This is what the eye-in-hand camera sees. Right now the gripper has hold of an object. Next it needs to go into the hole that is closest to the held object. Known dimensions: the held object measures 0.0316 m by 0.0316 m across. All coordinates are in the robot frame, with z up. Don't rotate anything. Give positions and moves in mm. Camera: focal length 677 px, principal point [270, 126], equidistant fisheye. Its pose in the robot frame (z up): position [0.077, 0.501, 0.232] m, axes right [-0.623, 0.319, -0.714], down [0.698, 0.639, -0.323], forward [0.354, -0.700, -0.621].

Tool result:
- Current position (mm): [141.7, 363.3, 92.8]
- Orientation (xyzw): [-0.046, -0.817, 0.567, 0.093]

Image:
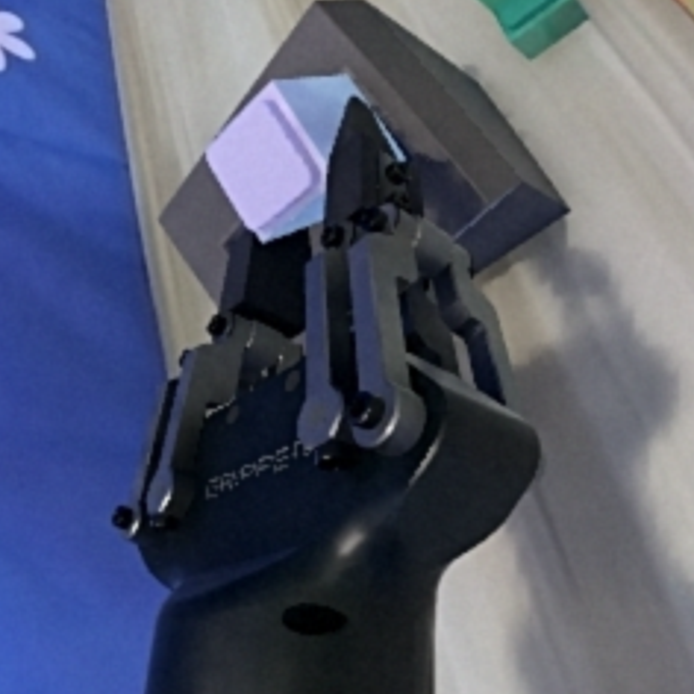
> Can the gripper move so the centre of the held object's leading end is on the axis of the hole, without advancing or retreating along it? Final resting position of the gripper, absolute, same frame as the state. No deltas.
[143.4, 364.6, 91.6]
